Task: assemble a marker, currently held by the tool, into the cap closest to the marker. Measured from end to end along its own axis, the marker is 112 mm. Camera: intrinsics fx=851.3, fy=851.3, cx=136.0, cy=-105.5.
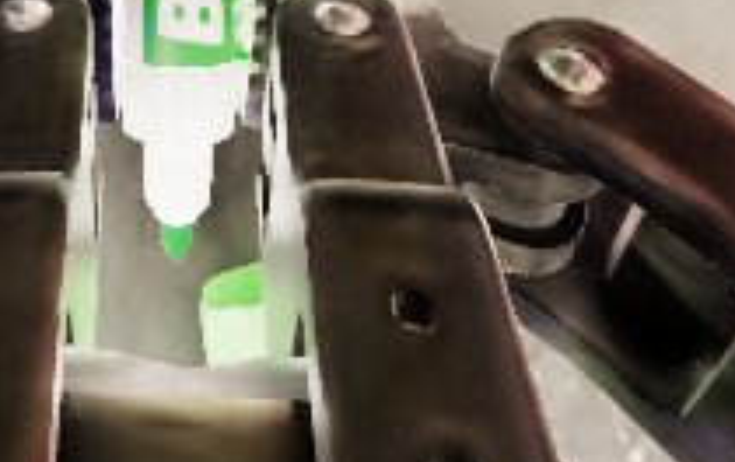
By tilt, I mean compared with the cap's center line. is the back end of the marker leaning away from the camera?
no

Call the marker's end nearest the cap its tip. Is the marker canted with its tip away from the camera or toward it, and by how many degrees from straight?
Tip away from the camera, 8.6°

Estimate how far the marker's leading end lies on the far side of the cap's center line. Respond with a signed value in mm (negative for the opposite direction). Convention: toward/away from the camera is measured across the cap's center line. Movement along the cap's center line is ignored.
-3.1

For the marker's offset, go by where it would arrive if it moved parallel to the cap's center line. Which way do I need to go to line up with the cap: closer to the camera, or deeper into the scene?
Deeper into the scene.

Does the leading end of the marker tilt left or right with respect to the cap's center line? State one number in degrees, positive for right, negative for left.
-12.4

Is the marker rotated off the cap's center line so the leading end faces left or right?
left

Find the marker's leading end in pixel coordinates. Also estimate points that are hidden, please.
(176, 258)

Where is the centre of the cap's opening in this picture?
(249, 285)

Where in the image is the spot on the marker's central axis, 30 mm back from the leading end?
(178, 51)

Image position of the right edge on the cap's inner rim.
(295, 274)

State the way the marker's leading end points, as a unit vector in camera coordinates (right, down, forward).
[0.00, 1.00, 0.08]

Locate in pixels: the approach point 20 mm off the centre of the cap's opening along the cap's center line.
(219, 148)

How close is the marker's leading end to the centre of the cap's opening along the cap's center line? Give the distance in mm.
6.9 mm

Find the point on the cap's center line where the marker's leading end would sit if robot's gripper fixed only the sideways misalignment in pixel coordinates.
(238, 237)

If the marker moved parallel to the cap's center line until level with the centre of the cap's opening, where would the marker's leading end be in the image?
(187, 307)
